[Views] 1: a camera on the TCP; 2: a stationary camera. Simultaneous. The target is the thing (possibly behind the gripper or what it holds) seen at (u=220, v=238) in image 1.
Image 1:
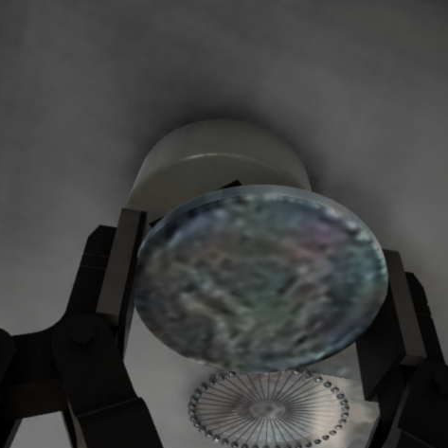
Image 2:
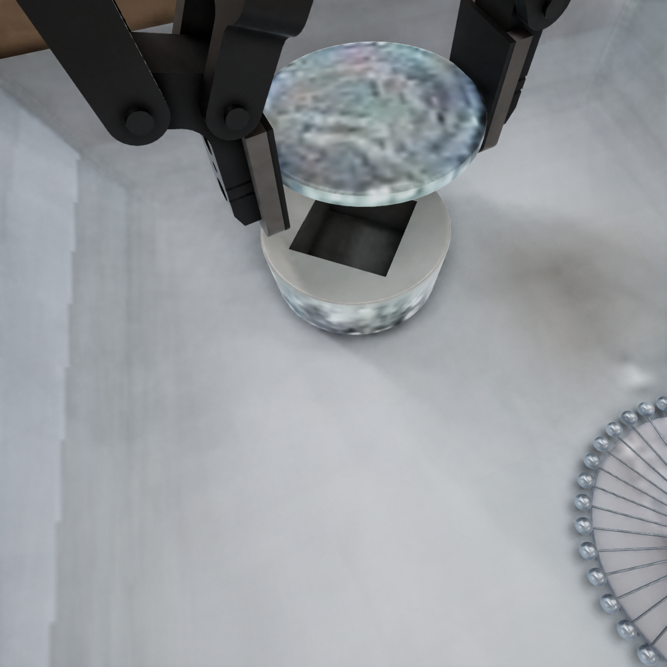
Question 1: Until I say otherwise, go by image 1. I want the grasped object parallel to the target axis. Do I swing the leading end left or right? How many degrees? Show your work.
Leading end at (257, 286)
10 mm back along its center line: (258, 314)
If it were straight, that would be at (258, 315)
The difference has a component of 0.6 px right
At about 4.05 px/mm, that's 0.6 / 4.05 = 0.1 mm
Its rear end leans asin(0.1 / 10) = 1° that way, so its leading end points left
Answer: Right, 1 degree
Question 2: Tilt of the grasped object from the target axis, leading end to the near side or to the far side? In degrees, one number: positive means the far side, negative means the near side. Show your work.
Leading end at (257, 286)
10 mm back along its center line: (258, 314)
If it were straight, that would be at (258, 315)
The difference has a component of 0.5 px to the near side
At about 2.64 px/mm, that's 0.5 / 2.64 = 0.2 mm
Its rear end leans asin(0.2 / 10) = 1° that way, so its leading end points to the far side
Answer: 1
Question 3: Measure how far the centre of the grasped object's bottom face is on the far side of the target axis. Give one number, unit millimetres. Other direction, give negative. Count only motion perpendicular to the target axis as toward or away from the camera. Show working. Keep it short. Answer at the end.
Image 1: leading end at (257, 286), target at (220, 238)
Image 2: leading end at (366, 123), target at (354, 224)
Let g be the gap along the axis, d the offset away from image 1's camera, and s the offset to the right in image 1
s ≈ 10.9 mm
In image 1 it looks 11.7 mm out along the axis: 0.66 g + 0.75 d - 0.04 s = 11.7
In image 2 it looks 27.5 mm out along the axis: 0.65 g - 0.61 d + 0.44 s = 27.5
Solving: g = 27.4 mm, d = -8.0 mm
Answer: -8.0
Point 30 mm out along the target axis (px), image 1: (215, 312)
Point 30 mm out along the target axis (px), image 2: (352, 148)
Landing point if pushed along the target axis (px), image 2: (366, 193)
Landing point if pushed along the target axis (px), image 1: (257, 219)
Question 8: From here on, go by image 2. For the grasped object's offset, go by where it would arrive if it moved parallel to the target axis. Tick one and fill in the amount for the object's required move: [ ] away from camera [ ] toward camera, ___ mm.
Toward camera, 12.9 mm
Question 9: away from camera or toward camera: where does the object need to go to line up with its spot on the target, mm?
toward camera, 12.9 mm
